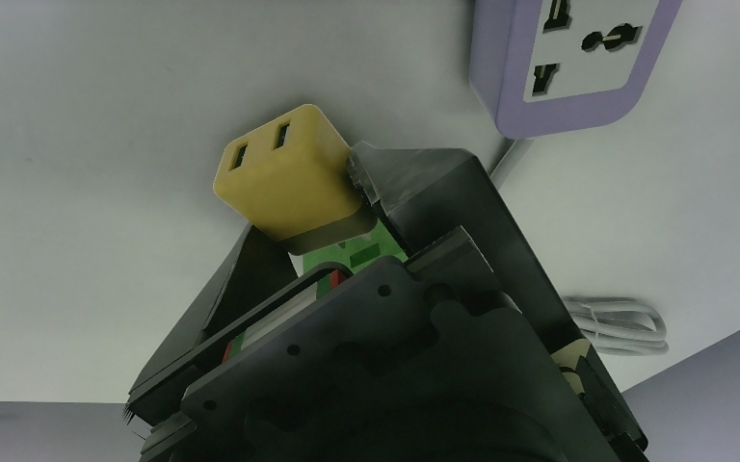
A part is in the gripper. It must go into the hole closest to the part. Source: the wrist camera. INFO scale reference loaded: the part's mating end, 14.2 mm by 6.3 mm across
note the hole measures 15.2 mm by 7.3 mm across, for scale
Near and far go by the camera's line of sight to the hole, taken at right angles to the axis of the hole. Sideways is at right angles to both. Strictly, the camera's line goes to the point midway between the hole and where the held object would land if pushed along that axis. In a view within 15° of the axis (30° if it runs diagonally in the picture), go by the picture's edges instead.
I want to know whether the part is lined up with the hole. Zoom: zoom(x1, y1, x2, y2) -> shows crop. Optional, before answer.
zoom(250, 130, 400, 280)
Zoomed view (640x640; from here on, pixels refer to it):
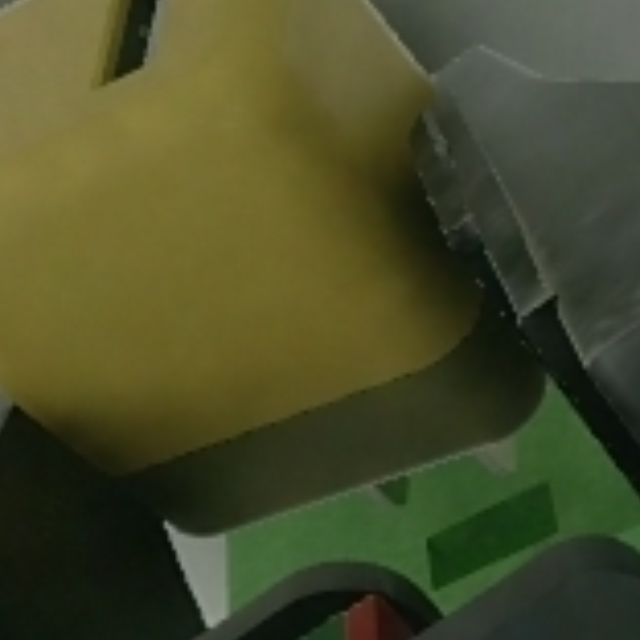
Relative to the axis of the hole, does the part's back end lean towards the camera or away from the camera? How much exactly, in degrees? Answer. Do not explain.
1° towards
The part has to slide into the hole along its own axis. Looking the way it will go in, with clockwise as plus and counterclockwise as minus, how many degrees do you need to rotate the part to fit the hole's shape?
-10°
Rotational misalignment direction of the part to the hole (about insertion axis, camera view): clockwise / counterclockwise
clockwise
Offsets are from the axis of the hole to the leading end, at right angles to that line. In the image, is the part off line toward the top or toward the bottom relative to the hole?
Toward the top
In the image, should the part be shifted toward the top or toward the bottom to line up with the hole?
Toward the bottom
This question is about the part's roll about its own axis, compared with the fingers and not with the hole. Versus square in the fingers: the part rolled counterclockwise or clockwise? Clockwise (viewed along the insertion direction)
clockwise
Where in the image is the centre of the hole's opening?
(490, 535)
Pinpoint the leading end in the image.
(456, 476)
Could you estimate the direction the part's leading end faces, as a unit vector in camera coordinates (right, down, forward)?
[0.49, 0.53, 0.69]
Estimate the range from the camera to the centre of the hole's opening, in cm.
18.1 cm
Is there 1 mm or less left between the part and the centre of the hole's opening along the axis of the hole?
no
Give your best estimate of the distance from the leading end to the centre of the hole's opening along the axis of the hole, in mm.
8.8
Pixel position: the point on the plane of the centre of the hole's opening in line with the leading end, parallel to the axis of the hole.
(500, 520)
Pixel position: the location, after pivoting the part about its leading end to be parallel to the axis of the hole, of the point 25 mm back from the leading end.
(313, 334)
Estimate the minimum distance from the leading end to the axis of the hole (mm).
1.9
